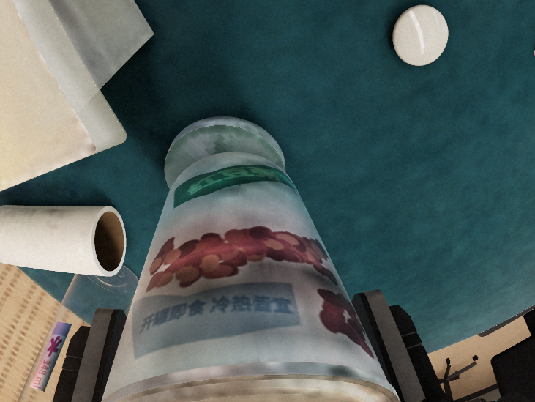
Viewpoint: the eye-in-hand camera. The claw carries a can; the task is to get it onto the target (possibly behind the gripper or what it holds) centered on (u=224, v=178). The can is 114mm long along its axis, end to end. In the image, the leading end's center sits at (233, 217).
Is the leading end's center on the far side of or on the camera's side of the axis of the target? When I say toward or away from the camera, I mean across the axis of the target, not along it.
camera's side

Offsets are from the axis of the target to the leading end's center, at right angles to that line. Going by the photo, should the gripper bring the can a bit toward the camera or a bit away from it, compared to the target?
A bit away from the camera, 1.2 mm.

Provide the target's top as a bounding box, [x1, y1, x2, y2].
[163, 125, 286, 221]

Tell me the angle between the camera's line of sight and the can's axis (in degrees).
28°

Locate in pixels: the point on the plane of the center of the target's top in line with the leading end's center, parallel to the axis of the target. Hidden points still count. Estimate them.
(237, 178)

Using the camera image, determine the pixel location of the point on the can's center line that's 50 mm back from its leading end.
(238, 283)

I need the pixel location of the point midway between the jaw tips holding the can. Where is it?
(240, 325)

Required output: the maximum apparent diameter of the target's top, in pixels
122 px

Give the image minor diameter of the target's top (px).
95 px

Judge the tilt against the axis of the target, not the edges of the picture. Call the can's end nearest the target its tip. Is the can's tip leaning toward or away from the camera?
It's leaning away from the camera.

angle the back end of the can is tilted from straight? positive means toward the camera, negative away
+18°

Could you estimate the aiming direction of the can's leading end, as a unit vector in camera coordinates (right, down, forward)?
[-0.02, -0.21, 0.98]

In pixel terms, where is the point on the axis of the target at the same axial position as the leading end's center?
(218, 217)

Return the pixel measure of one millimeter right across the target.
1.9

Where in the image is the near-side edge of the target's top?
(229, 125)
